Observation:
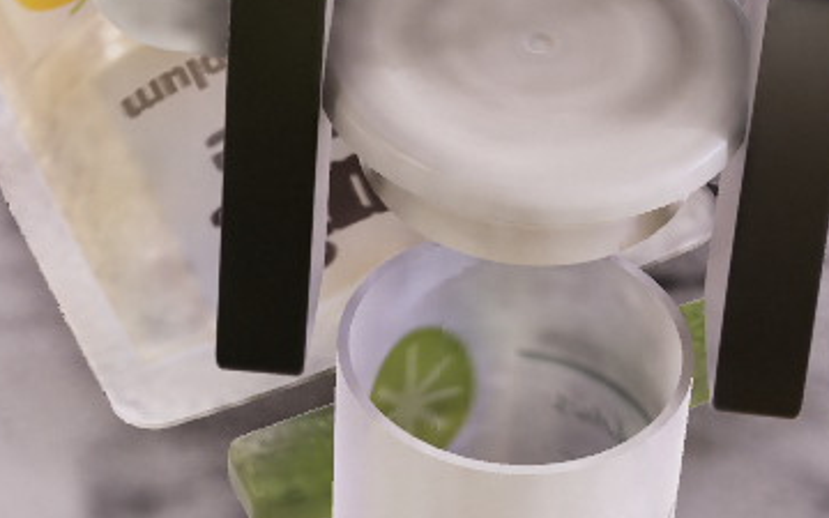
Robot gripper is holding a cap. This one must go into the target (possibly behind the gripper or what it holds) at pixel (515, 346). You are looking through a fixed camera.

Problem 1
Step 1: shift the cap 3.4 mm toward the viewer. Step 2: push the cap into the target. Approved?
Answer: Not yet. Swing the cap's rear end 4° away from the viewer, pivoting on its bottom. Then make that move, and push it straight in.
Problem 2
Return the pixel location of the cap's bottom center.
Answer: (526, 144)
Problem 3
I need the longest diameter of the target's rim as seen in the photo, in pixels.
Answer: 334
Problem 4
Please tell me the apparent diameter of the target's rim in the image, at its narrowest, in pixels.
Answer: 227
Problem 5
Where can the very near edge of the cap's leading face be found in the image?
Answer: (517, 264)
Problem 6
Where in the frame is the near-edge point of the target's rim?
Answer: (506, 466)
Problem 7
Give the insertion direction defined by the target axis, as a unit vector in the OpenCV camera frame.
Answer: [-0.03, 0.76, 0.65]
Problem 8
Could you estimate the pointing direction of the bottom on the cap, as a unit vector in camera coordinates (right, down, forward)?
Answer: [-0.05, 0.71, 0.70]
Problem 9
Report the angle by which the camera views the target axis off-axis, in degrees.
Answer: 47
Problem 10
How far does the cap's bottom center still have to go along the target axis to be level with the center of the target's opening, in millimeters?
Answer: 19.1 mm
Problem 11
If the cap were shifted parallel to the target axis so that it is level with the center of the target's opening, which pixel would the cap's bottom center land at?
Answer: (514, 318)
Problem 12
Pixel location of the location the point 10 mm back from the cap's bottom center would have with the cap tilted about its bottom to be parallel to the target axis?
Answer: (534, 45)
